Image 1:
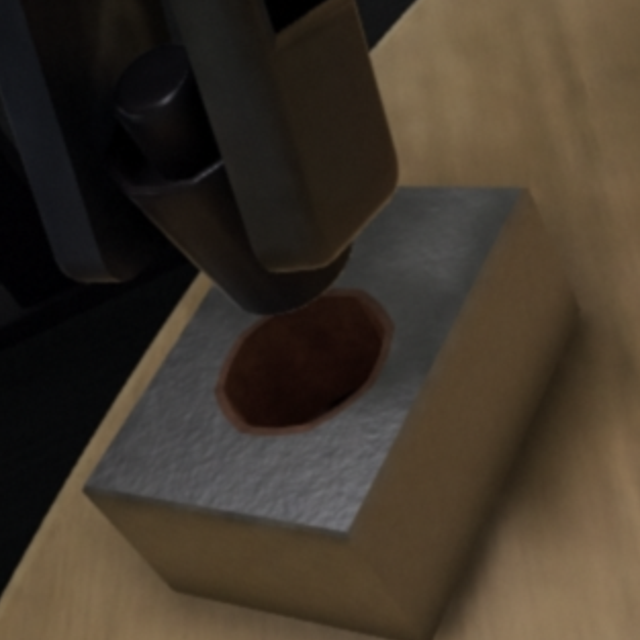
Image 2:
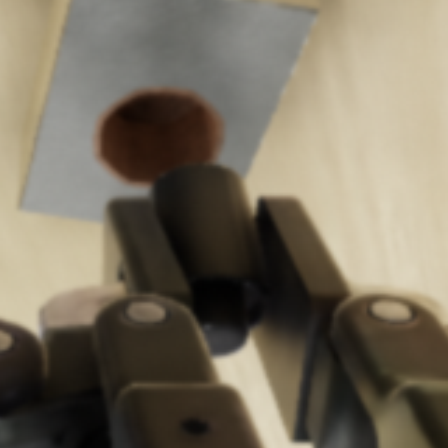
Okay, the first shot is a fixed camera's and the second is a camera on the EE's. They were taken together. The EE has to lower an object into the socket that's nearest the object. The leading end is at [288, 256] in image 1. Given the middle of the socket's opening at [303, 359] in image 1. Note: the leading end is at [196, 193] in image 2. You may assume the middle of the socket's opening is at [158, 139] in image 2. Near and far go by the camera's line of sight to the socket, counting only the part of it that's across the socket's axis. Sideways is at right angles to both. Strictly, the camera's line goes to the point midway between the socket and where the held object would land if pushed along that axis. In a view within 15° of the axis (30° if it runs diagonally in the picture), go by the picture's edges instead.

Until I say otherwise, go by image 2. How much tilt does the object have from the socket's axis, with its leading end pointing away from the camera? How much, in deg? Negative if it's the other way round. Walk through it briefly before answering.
If it were straight, the object would be seen about 42° from end-on
It's seen about 51° from end-on
Its tail end leans 51 - 42 = 9° further from the camera, so its leading end points nearer to the camera
=> -9

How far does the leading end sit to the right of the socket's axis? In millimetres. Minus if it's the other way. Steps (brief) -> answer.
Leading end at [196, 193], socket at [158, 139]
Gap along the axis ≈ 15.2 mm
Pushed straight in, it lands at [189, 134]
Its miss has a component of 31.4 px to the right
Scale that way ≈ 5.91 px/mm
Offset = 31.4 / 5.91 = 5.3 mm
=> +5.3
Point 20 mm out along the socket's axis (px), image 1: [224, 238]
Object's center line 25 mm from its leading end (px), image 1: [172, 101]
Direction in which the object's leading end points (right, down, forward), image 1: [0.37, 0.53, 0.76]
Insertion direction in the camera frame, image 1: [0.37, 0.65, 0.66]
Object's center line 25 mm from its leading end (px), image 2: [212, 324]
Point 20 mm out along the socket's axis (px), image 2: [165, 219]
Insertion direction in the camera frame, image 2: [0.06, -0.70, 0.71]
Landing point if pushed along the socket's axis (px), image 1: [345, 347]
